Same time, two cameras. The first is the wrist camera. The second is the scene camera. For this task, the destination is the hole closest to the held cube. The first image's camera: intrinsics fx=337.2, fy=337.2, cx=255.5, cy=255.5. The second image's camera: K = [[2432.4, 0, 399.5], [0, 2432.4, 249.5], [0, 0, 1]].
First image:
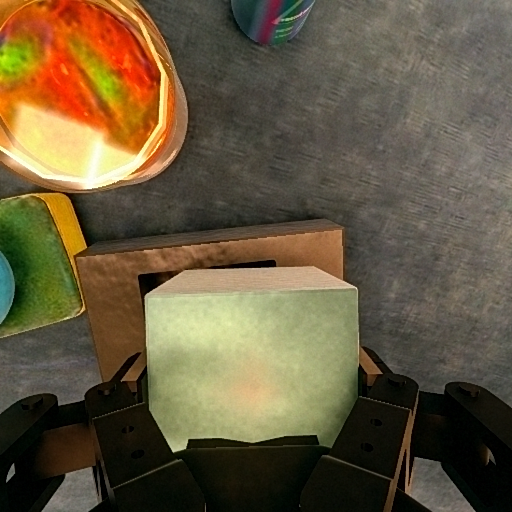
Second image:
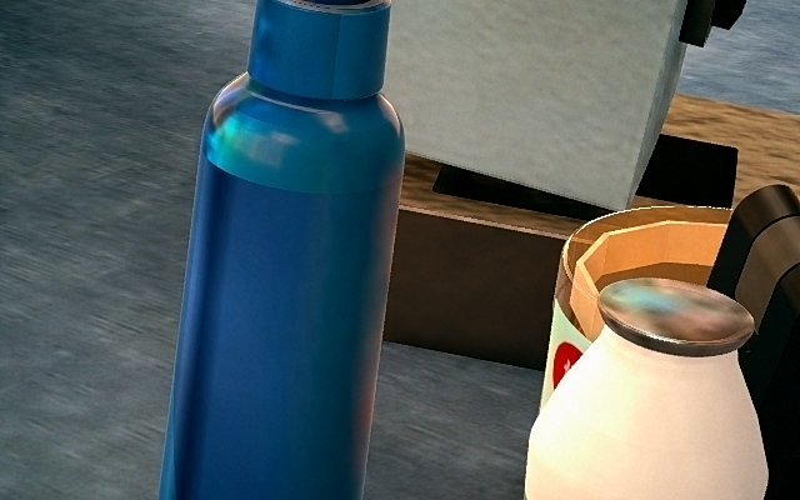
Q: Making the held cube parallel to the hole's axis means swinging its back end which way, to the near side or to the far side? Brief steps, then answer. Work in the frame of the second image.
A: If it were straight, the held cube would be seen about 71° from end-on
It's seen about 59° from end-on
Its back end leans 71 - 59 = 12° to the near side, so its leading end points to the far side
=> far side
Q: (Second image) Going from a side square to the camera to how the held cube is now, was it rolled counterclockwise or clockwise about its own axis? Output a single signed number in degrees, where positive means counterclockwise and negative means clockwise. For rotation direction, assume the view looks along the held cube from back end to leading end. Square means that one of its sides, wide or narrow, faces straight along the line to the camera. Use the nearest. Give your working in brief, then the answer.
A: Across its leading end, its midline runs from [399, 78] to [654, 148]
Square to the camera, that would run from [395, 86] to [656, 140]
So it's rolled about 7° clockwise
=> -7
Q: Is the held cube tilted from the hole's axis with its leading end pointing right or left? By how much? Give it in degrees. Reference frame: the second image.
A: 3° left
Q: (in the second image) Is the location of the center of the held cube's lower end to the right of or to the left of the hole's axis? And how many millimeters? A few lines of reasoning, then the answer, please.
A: Leading end at [526, 113], hole at [592, 168]
Gap along the axis ≈ 12.8 mm
Pushed straight in, it lands at [518, 158]
Its miss has a component of 74.3 px left
Scale that way ≈ 3.73 px/mm
Offset = 74.3 / 3.73 = 19.9 mm
=> 19.9 mm left
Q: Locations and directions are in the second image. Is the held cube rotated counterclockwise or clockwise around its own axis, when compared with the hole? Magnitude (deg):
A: 4° clockwise
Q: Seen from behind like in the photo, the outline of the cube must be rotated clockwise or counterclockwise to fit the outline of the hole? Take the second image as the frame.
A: counterclockwise
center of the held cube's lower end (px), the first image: [250, 333]
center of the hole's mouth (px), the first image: [215, 331]
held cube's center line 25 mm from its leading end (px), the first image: [251, 349]
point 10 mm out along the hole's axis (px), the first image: [214, 339]
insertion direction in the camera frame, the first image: [-0.10, -0.24, 0.97]
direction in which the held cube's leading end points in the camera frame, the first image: [-0.02, -0.05, 1.00]
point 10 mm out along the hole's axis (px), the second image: [598, 134]
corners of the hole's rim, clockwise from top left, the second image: [473, 99], [739, 147], [727, 246], [430, 191]
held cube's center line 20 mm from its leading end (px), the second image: [539, 49]
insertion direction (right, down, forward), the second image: [-0.13, 0.91, 0.38]
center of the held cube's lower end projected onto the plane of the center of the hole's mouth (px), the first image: [249, 323]
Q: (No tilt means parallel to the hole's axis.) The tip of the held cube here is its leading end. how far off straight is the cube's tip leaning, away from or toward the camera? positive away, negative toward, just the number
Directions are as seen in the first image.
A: +11°
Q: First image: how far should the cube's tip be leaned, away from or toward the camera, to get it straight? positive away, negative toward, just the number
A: -11°
